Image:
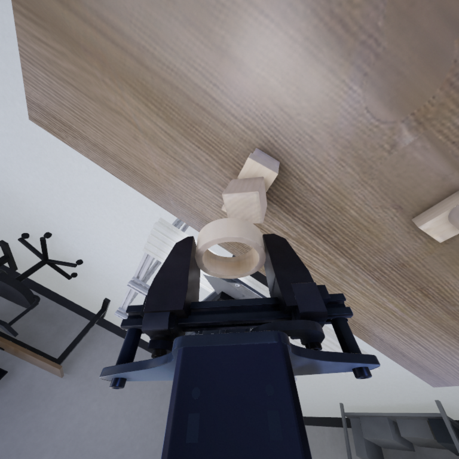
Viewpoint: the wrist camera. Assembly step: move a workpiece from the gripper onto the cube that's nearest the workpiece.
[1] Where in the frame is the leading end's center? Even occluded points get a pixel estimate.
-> (230, 241)
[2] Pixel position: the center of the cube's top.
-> (242, 209)
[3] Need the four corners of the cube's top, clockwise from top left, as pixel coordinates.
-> (221, 194), (259, 191), (263, 224), (228, 224)
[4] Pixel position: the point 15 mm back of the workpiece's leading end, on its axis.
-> (230, 260)
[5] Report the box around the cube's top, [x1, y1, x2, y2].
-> [221, 191, 263, 224]
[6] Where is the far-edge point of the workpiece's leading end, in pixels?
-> (221, 260)
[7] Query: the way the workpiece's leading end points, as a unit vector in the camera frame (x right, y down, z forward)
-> [-0.02, -0.70, 0.71]
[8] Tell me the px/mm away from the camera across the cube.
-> 1.1
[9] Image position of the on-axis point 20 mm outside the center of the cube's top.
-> (236, 223)
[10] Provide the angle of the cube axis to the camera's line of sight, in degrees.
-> 32°
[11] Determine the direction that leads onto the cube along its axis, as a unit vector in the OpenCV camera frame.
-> [0.26, -0.58, 0.77]
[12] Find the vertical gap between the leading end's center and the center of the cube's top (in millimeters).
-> 38.5 mm
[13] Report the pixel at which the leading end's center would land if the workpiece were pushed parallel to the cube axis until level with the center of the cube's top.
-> (242, 211)
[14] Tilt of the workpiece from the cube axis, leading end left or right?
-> left
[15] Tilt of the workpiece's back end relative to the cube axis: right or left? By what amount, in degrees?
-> right, 18°
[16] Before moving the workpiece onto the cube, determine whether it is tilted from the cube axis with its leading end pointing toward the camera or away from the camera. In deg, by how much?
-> toward, 3°
